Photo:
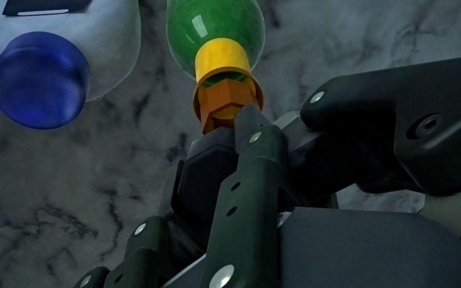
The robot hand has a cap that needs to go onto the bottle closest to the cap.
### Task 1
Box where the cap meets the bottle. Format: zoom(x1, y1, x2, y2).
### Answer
zoom(140, 60, 320, 240)
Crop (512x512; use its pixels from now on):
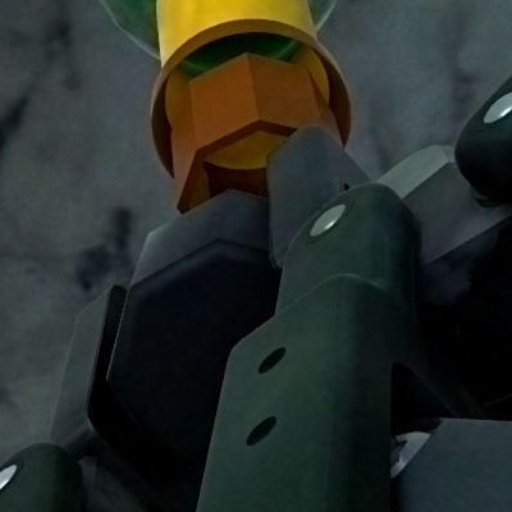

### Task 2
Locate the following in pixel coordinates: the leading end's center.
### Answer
(246, 298)

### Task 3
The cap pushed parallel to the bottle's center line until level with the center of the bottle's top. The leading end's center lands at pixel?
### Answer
(234, 212)

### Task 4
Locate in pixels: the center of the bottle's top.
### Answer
(265, 197)

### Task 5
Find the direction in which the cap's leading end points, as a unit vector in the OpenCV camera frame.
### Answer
[0.04, -0.30, 0.95]

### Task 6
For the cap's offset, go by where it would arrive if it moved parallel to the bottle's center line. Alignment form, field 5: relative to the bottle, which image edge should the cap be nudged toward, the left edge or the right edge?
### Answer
Right edge

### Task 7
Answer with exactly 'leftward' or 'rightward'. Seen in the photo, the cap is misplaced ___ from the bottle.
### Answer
leftward

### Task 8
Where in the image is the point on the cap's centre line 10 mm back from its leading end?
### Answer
(242, 329)

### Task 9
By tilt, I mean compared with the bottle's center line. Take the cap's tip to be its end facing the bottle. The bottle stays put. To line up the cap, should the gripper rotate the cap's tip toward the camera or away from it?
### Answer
Rotate the tip 17° toward the camera.

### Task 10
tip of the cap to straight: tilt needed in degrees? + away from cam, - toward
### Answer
-17°

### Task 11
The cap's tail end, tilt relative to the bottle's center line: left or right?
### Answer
left

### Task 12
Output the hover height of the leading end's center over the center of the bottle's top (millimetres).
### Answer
18 mm

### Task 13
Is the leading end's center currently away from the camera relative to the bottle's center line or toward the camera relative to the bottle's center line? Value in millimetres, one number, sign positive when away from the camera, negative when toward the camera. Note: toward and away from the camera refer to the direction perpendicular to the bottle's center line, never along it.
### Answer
1

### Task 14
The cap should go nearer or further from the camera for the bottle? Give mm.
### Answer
Nearer, 1 mm.
